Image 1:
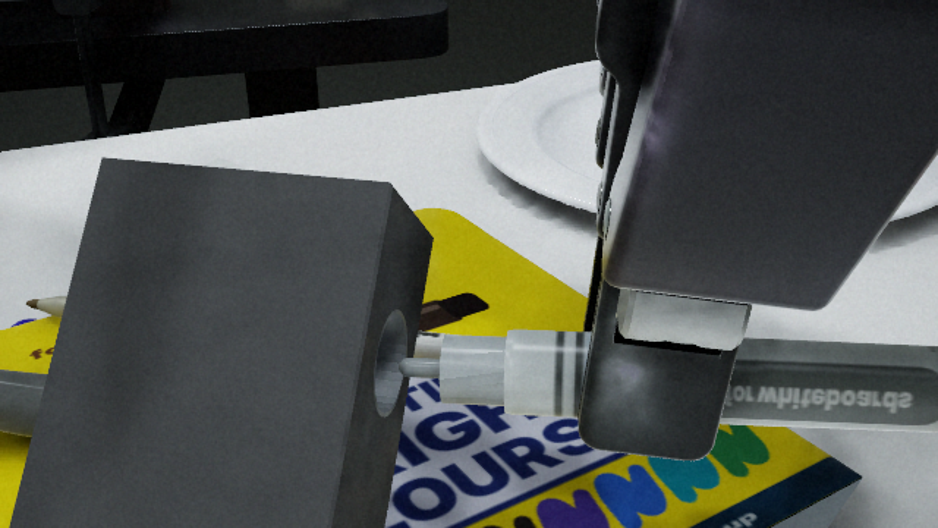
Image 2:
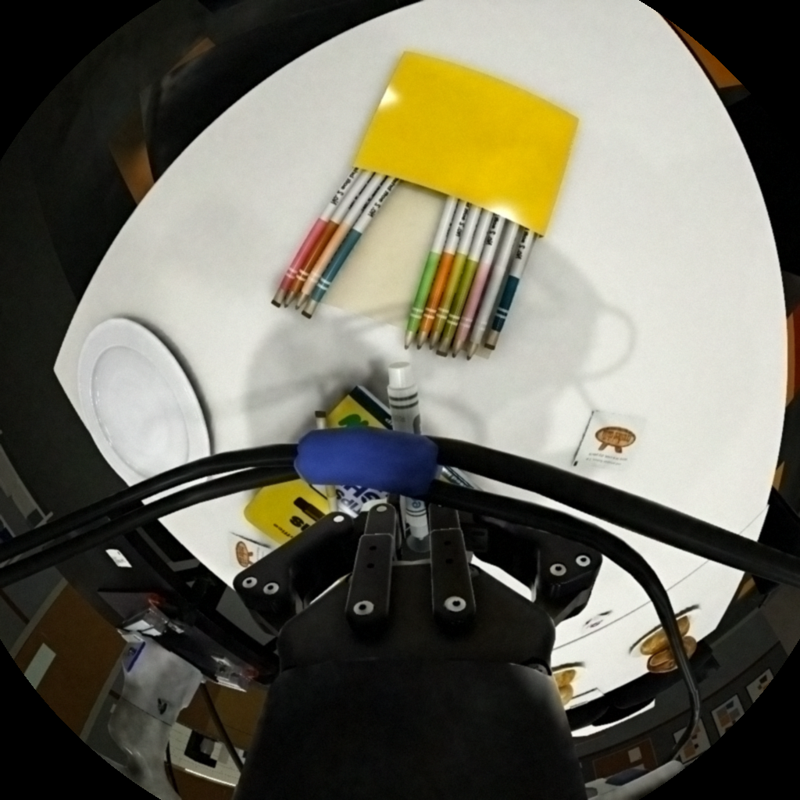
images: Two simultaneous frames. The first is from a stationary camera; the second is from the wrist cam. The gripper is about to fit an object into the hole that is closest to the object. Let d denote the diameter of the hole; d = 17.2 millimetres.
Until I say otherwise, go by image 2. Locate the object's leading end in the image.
(421, 539)
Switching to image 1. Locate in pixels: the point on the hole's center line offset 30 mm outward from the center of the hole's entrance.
(563, 385)
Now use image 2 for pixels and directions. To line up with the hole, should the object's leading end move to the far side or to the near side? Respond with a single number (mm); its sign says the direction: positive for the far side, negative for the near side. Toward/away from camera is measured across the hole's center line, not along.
-1
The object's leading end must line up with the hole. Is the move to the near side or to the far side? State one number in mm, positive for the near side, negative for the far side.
1
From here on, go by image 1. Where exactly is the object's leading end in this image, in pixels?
(399, 367)
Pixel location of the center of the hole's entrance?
(391, 363)
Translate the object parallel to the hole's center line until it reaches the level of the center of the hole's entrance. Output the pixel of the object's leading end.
(391, 366)
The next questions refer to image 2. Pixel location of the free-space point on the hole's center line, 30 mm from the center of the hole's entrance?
(424, 506)
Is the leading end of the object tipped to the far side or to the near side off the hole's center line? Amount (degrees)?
Far side, 1°
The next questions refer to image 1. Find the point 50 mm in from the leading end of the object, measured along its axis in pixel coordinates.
(694, 379)
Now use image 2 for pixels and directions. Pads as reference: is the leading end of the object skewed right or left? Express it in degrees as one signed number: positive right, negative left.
0
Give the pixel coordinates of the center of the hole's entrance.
(421, 541)
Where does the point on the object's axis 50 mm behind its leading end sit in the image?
(413, 476)
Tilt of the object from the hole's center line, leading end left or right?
Right
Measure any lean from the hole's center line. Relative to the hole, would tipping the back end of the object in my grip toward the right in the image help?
Yes
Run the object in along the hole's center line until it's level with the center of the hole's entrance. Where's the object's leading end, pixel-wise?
(421, 540)
